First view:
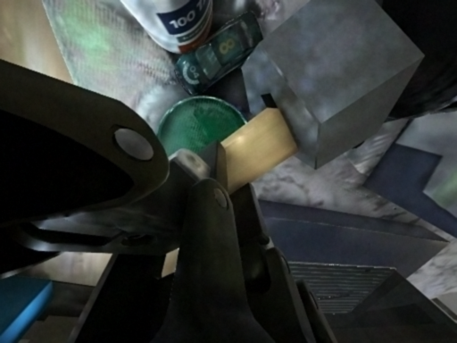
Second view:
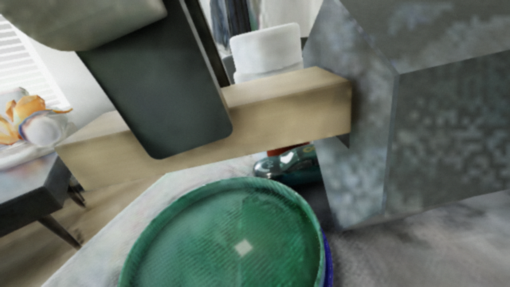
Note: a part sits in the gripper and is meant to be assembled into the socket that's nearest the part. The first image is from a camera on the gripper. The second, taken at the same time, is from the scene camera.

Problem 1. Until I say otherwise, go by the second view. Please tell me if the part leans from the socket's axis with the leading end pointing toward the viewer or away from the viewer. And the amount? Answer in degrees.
away, 1 deg
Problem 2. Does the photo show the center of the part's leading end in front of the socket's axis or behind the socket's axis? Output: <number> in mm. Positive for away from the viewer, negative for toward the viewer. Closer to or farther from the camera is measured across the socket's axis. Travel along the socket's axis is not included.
-8
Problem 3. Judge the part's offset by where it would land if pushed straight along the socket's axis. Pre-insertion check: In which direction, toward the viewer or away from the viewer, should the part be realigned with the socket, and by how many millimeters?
Away from the viewer, 8 mm
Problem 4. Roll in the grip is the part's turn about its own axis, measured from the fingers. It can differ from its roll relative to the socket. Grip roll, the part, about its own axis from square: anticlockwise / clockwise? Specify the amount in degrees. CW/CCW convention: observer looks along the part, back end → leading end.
anticlockwise, 3 deg
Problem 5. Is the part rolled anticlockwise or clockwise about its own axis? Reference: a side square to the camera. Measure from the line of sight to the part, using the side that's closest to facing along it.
clockwise
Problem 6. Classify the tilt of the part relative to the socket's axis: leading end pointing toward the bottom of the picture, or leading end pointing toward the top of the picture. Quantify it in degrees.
0 deg
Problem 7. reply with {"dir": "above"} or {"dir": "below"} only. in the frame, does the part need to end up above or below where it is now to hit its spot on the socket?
{"dir": "below"}
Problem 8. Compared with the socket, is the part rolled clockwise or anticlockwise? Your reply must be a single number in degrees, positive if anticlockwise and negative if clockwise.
-1
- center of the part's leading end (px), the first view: (283, 128)
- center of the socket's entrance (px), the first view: (276, 116)
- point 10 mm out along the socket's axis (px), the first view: (260, 127)
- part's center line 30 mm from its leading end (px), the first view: (237, 161)
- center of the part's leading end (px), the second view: (332, 95)
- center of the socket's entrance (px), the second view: (331, 112)
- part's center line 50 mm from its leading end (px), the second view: (177, 129)
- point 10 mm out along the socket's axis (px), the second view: (303, 118)
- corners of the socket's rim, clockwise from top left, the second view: (317, 81), (349, 100), (349, 149), (319, 119)
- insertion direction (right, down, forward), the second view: [0.98, -0.22, -0.02]
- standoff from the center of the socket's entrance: 2 mm
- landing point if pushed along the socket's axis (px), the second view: (337, 94)
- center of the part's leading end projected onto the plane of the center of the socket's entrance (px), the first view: (286, 126)
